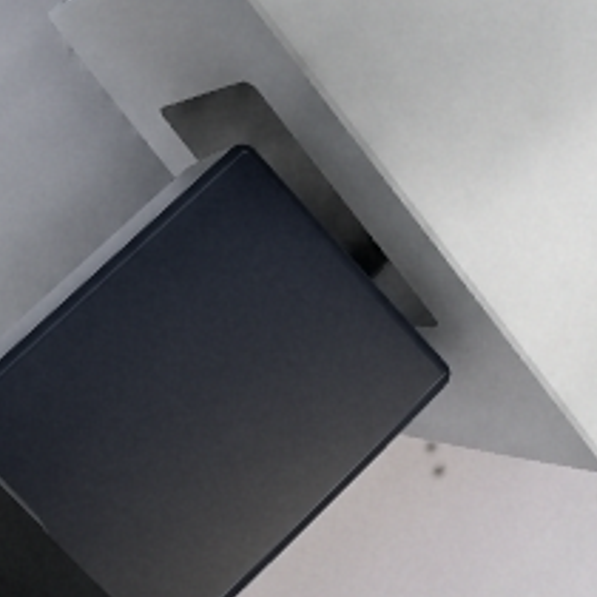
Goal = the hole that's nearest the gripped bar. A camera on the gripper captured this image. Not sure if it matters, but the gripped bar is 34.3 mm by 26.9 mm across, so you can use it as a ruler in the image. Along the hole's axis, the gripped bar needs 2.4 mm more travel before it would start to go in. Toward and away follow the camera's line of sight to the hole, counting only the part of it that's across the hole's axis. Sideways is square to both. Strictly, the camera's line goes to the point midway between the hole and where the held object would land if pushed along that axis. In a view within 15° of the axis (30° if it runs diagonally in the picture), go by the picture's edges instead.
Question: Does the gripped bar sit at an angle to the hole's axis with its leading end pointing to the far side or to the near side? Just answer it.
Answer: near side
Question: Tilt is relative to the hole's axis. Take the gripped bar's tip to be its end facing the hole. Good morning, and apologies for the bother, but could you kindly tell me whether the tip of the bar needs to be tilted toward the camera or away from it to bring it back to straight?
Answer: Away
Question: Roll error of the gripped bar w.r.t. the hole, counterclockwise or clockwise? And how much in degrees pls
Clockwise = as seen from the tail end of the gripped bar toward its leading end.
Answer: counterclockwise, 8°
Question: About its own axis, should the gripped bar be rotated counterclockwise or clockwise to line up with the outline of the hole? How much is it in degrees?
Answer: clockwise, 8°
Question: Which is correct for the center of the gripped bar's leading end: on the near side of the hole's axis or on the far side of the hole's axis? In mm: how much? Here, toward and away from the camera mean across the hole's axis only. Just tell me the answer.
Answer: near side, 1.5 mm
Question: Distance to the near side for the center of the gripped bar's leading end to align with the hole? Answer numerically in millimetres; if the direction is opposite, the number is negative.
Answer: -1.5
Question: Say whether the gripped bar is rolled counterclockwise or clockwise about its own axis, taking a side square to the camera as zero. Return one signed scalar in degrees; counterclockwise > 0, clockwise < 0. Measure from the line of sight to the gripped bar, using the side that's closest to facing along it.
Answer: -11
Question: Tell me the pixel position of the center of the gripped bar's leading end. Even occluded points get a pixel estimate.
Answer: (318,261)
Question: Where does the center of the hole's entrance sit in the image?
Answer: (291,213)
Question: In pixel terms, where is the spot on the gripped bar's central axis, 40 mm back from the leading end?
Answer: (59,506)
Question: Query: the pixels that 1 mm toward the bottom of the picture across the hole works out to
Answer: 8.7
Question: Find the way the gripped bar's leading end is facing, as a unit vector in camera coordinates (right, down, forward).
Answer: [0.71, -0.63, 0.32]
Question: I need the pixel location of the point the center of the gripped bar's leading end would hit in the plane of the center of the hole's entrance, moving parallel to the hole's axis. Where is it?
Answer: (332,247)
